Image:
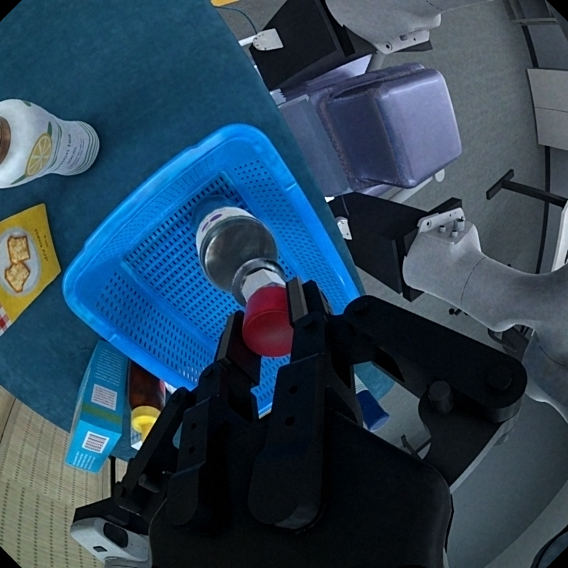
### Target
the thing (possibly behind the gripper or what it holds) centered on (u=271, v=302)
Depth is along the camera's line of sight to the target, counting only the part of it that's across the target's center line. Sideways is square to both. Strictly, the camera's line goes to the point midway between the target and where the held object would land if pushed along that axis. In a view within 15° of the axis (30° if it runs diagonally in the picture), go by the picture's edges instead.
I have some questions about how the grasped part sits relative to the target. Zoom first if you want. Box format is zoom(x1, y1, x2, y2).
zoom(230, 240, 330, 340)
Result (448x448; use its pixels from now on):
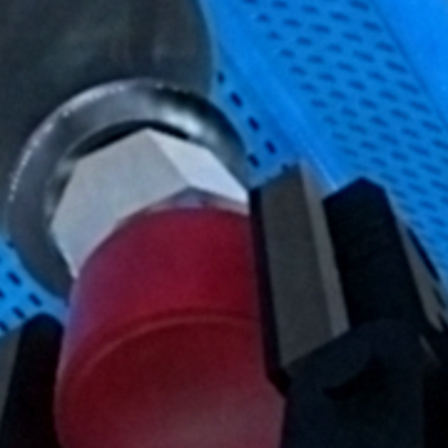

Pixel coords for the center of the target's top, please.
x=184, y=278

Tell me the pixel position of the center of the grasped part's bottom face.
x=195, y=318

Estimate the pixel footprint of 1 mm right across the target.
8.4

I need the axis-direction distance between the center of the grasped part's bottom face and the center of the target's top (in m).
0.005 m

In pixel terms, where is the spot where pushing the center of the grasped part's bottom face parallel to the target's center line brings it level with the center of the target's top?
x=180, y=297

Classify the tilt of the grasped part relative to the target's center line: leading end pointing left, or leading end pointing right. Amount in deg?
Right, 17 degrees

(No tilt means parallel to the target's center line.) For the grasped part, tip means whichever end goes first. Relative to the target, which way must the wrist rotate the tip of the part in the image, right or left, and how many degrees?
Left, 17 degrees

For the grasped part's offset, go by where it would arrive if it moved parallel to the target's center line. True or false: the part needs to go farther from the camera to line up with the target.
False

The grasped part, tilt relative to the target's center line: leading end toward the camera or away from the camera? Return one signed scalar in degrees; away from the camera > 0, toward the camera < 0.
9

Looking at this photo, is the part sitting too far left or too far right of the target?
It's sitting too far left.
